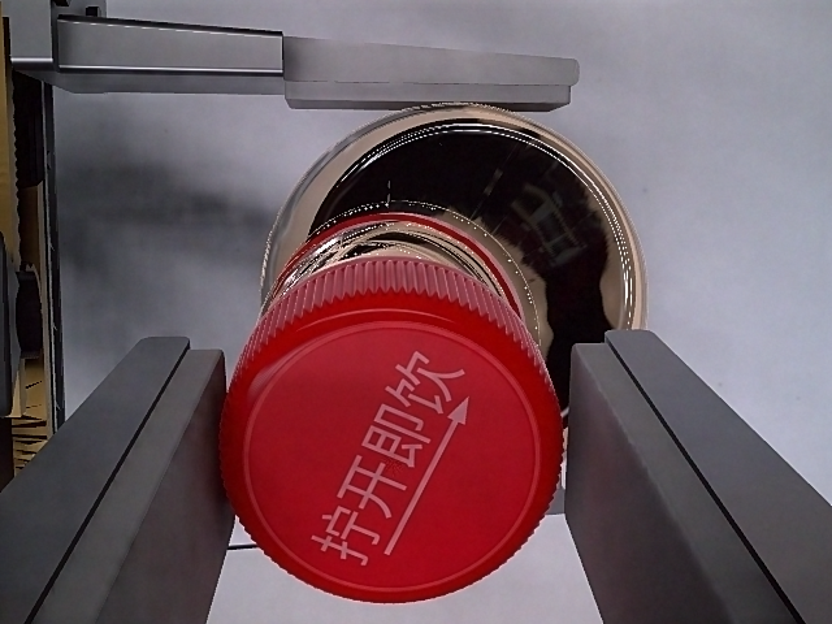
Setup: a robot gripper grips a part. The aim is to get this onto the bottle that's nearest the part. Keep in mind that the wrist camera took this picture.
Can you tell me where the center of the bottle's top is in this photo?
(367, 365)
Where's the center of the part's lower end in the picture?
(390, 404)
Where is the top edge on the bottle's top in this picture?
(367, 239)
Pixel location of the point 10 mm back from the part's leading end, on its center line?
(392, 449)
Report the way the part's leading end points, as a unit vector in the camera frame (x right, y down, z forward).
[-0.04, -0.30, 0.95]
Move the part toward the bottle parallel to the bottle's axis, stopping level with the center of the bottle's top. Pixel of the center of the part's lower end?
(399, 395)
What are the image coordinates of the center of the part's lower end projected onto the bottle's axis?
(357, 373)
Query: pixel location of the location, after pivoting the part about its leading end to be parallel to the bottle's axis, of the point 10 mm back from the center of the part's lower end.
(367, 429)
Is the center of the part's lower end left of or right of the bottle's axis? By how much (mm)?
3.2 mm right
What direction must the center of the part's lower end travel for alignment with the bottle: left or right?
Left
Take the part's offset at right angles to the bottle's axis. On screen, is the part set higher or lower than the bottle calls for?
lower
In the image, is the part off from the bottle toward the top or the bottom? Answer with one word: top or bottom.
bottom
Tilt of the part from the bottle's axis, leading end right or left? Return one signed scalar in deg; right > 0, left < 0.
-12
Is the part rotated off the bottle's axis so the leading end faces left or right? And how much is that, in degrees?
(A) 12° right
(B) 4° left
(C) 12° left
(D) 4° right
C
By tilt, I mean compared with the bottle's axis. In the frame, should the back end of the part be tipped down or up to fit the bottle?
up
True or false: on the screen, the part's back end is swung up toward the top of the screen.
False
